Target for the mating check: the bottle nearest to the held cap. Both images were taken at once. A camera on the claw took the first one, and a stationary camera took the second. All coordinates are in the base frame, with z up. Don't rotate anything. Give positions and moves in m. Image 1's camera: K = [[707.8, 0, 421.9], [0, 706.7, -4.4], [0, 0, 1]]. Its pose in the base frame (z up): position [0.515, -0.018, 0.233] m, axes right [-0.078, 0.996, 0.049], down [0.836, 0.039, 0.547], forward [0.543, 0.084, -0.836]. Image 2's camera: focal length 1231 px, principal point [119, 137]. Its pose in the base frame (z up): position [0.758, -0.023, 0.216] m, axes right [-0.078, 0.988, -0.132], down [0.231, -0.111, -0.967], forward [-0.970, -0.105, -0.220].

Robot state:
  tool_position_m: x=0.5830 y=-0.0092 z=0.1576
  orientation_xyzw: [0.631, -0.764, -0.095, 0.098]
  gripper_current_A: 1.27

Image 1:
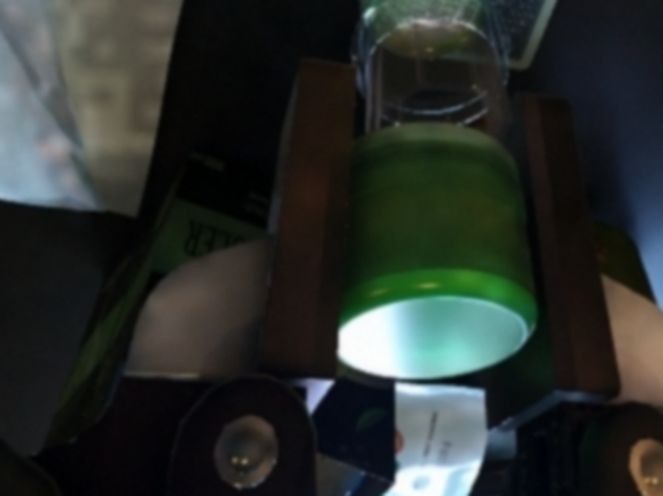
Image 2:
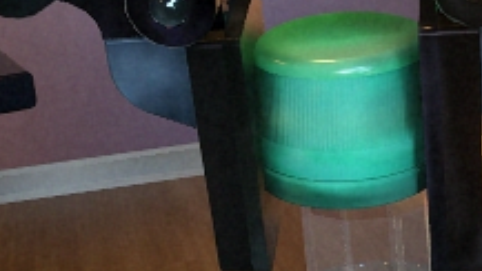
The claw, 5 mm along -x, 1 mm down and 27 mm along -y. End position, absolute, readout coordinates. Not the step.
x=0.5780 y=-0.0362 z=0.1566

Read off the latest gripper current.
1.27 A

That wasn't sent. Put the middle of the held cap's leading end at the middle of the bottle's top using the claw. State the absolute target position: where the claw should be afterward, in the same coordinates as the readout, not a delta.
x=0.5804 y=-0.0066 z=0.1521
